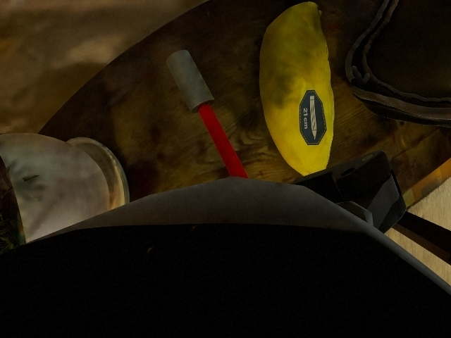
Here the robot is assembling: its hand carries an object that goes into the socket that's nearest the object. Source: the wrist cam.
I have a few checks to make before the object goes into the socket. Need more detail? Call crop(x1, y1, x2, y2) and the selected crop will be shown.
crop(170, 60, 270, 160)
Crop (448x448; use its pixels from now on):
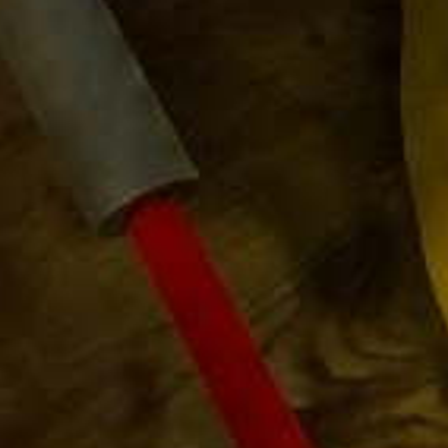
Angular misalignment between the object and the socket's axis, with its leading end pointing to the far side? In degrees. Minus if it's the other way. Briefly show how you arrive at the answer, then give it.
If it were straight, the object would be seen about 74° from end-on
It's seen about 53° from end-on
Its rear end leans 74 - 53 = 21° to the near side, so its leading end points to the far side
Answer: 21
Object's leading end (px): [151, 213]
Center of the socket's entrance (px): [148, 209]
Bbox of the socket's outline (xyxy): [119, 192, 177, 226]
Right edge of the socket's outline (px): [178, 194]
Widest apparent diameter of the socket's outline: 65 px
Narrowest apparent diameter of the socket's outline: 18 px
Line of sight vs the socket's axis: 74 deg
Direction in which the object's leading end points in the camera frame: [-0.42, -0.84, 0.34]
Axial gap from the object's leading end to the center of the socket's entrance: 2.4 mm
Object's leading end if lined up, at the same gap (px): [153, 219]
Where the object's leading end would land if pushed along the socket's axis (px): [146, 203]
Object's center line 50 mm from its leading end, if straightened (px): [262, 429]
